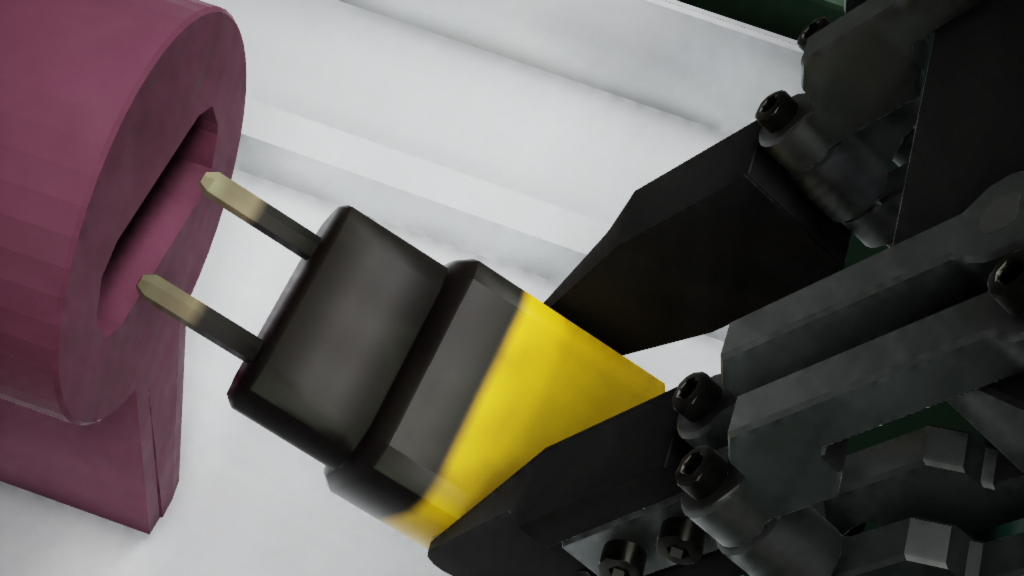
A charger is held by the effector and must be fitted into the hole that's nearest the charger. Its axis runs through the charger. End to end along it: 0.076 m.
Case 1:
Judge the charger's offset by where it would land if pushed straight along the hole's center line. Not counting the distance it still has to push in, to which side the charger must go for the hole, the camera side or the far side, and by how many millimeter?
To the far side, 2 mm.
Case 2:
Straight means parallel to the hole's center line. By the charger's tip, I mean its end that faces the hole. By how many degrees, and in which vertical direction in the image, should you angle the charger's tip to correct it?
14° down
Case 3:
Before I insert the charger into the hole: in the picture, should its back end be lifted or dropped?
Lifted
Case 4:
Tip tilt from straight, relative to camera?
21° toward the camera.
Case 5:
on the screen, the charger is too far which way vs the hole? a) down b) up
a
